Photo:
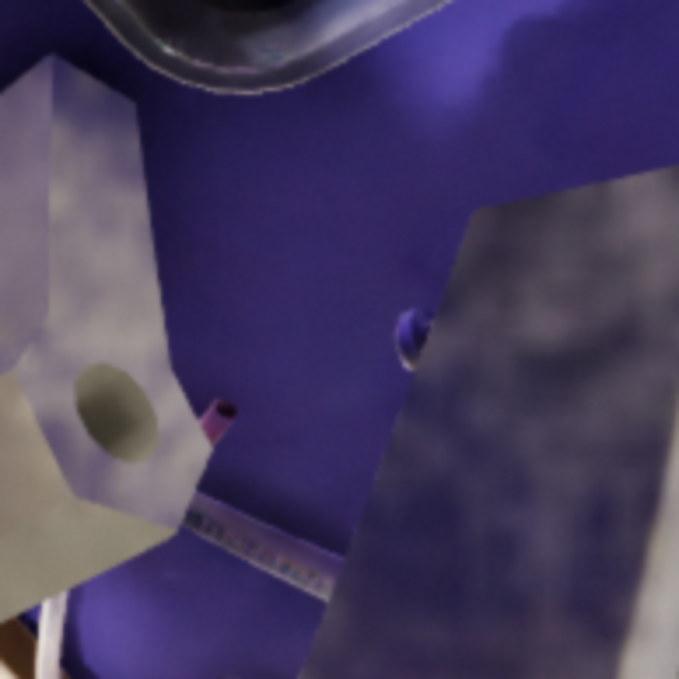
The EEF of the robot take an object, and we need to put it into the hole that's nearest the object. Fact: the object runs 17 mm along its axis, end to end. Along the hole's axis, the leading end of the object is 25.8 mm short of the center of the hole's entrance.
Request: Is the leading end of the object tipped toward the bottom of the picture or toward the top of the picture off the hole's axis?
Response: up
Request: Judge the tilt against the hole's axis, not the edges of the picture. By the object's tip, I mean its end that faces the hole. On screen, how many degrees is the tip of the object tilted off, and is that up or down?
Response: 10°, up
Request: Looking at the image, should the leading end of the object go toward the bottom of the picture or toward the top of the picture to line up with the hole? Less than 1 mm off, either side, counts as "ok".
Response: up
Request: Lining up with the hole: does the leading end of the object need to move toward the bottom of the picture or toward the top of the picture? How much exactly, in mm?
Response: up, 7.2 mm
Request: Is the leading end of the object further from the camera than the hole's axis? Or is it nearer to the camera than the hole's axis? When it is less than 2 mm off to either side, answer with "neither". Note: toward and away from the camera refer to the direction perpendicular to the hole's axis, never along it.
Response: neither
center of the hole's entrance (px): (117, 412)
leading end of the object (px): (408, 347)
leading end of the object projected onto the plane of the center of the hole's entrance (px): (168, 485)
